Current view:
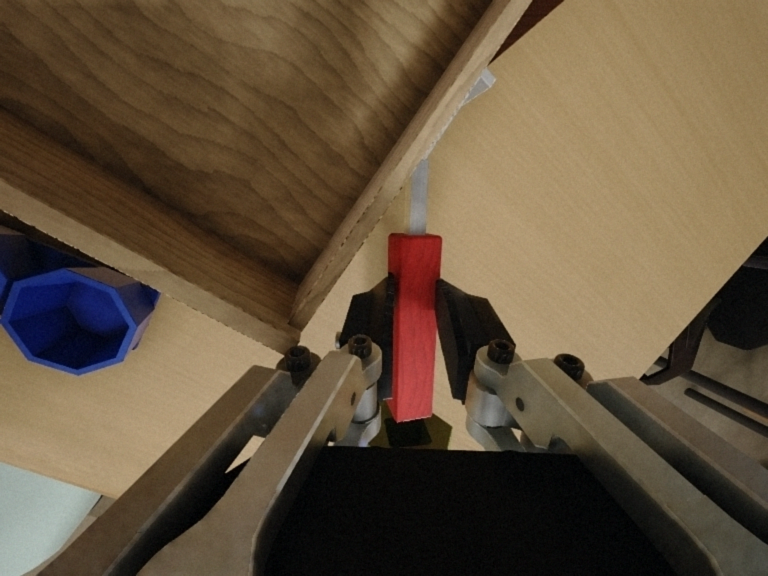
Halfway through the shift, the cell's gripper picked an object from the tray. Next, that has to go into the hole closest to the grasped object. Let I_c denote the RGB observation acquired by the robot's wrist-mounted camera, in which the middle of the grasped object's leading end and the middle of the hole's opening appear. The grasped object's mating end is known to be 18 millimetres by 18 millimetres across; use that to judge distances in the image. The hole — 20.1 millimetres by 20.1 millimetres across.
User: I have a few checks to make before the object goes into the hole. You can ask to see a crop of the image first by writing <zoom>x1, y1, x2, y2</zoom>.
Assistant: <zoom>300, 260, 540, 500</zoom>
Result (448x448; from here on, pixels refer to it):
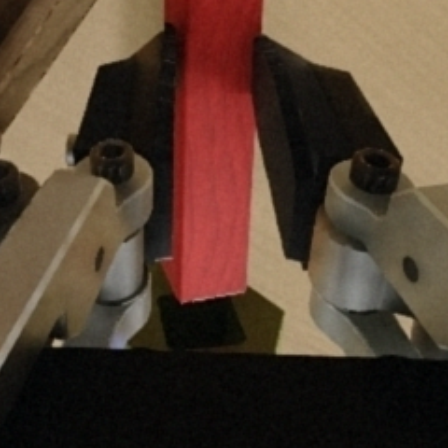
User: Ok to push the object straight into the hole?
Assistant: No. Turn the object 6.3° clockwise, as seen from its rear end. Then slide it straight in.
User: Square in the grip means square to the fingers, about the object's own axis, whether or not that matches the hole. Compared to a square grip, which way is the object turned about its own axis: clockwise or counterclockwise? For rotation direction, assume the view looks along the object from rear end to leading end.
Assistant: Counterclockwise
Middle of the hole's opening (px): (199, 318)
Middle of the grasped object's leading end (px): (201, 278)
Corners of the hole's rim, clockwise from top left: (155, 295), (226, 289), (248, 343), (168, 351)
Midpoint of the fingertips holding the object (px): (210, 42)
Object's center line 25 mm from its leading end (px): (205, 189)
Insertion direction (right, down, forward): [-0.02, 0.97, 0.26]
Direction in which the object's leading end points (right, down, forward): [-0.01, 0.97, 0.25]
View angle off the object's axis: 54.0°
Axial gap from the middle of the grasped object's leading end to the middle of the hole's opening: 12.1 mm
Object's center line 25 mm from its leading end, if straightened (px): (206, 189)
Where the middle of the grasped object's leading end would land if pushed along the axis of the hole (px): (199, 318)
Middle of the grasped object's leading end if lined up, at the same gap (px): (201, 278)
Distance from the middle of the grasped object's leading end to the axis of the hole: 0.1 mm
